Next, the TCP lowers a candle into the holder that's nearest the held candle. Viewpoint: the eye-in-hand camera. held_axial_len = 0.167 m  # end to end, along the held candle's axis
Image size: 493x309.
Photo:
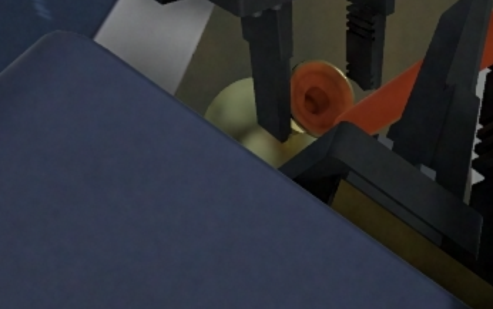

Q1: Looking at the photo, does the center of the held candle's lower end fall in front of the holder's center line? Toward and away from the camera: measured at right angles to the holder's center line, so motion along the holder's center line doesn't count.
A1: Yes
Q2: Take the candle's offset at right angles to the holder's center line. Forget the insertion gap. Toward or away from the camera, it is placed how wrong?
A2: Too much toward the camera
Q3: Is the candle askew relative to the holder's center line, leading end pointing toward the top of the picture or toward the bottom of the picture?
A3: Down
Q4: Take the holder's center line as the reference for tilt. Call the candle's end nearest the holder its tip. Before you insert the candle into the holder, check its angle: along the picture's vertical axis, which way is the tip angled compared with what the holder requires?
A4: Down
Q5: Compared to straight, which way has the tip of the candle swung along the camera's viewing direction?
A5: Away from the camera
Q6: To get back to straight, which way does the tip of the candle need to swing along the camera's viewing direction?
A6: Toward the camera
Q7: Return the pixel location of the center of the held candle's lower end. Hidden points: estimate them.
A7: (345, 130)
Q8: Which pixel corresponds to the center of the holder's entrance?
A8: (322, 97)
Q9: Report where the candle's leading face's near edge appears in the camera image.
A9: (334, 138)
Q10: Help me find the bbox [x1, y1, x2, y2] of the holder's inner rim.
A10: [290, 63, 352, 133]
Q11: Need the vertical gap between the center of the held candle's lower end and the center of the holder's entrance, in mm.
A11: 19 mm
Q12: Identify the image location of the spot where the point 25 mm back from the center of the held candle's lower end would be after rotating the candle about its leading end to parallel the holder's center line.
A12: (381, 110)
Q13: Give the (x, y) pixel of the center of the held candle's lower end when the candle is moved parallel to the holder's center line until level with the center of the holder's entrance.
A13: (323, 143)
